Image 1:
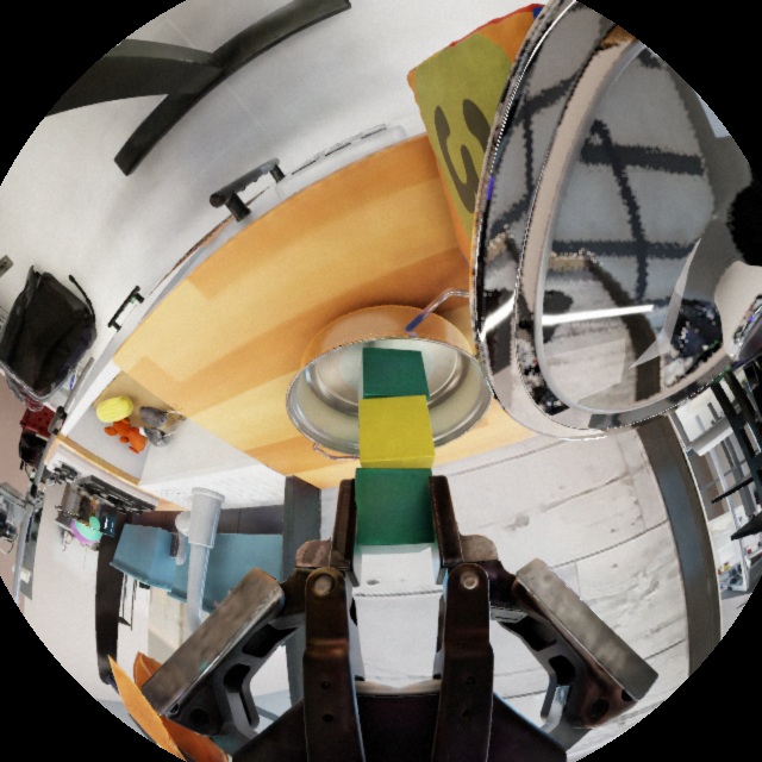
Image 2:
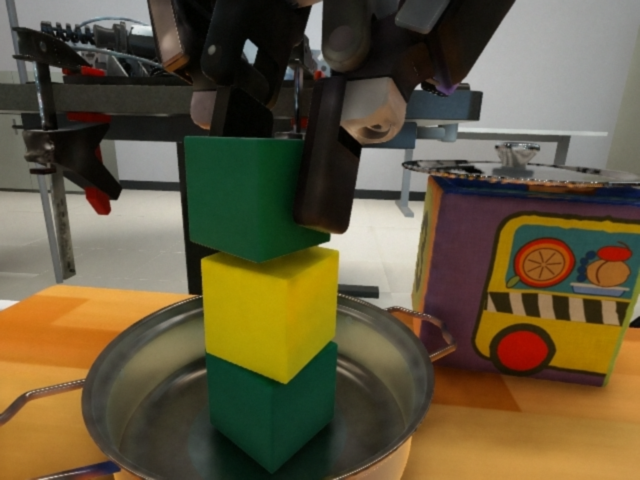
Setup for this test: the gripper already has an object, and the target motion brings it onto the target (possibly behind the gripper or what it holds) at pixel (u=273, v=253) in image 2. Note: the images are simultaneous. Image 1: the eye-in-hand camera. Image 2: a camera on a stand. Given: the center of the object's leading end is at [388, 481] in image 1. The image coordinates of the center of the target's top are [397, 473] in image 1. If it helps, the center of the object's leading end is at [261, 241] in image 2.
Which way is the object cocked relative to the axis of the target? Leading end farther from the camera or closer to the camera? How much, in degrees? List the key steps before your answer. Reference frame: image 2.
If it were straight, the object would be seen about 74° from end-on
It's seen about 74° from end-on
Its back end leans 74 - 74 = 0°
So: 0°
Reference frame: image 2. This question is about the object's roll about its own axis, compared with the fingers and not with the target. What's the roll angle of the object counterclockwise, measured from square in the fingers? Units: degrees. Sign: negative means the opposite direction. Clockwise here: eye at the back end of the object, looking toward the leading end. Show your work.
Across its leading end, its midline runs from [220, 252] to [295, 233]
Square in the fingers, that would run from [227, 254] to [288, 231]
So it's rolled about 11° clockwise
So: -11
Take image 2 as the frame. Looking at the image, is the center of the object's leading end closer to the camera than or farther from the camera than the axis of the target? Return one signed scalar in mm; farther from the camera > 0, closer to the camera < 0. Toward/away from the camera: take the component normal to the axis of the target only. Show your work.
Image 2: leading end at [261, 241], target at [273, 253]
Image 1: leading end at [388, 481], target at [397, 473]
Let g be the gap along the axis, d the offset away from image 2's camera, and s the offset to the right in image 2
s ≈ -3.4 mm
In image 2 it looks 3.6 mm out along the axis: 0.95 g + 0.31 d + 0.01 s = 3.6
In image 1 it looks 3.0 mm out along the axis: 0.93 g - 0.3 d - 0.21 s = 3.0
Solving: g = 3.1 mm, d = 2.1 mm
So: +2.1
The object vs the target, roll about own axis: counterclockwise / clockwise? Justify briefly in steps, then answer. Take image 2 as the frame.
Across its leading end, its midline runs from [220, 252] to [295, 233]
Matched to the target, that would run from [227, 254] to [289, 231]
So it's rolled about 10° clockwise
So: clockwise
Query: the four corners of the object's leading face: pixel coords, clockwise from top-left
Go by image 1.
[355, 466], [432, 467], [415, 491], [352, 491]
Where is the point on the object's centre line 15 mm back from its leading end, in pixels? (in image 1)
[390, 515]
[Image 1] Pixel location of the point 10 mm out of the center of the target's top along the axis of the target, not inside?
[399, 495]
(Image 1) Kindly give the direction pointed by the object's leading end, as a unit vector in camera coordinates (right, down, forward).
[-0.04, -0.76, 0.64]
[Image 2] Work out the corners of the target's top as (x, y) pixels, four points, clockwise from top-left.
[198, 258], [263, 235], [340, 249], [287, 280]
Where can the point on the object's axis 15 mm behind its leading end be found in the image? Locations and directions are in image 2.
[261, 190]
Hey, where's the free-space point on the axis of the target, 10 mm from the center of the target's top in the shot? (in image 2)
[273, 220]
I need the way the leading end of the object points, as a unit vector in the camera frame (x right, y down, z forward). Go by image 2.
[-0.03, 0.96, 0.26]
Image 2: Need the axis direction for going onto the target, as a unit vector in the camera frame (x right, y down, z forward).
[-0.03, 0.96, 0.28]
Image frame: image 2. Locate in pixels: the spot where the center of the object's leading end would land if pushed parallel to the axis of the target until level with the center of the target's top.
[261, 251]
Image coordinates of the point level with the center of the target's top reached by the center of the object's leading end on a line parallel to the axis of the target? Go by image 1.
[388, 474]
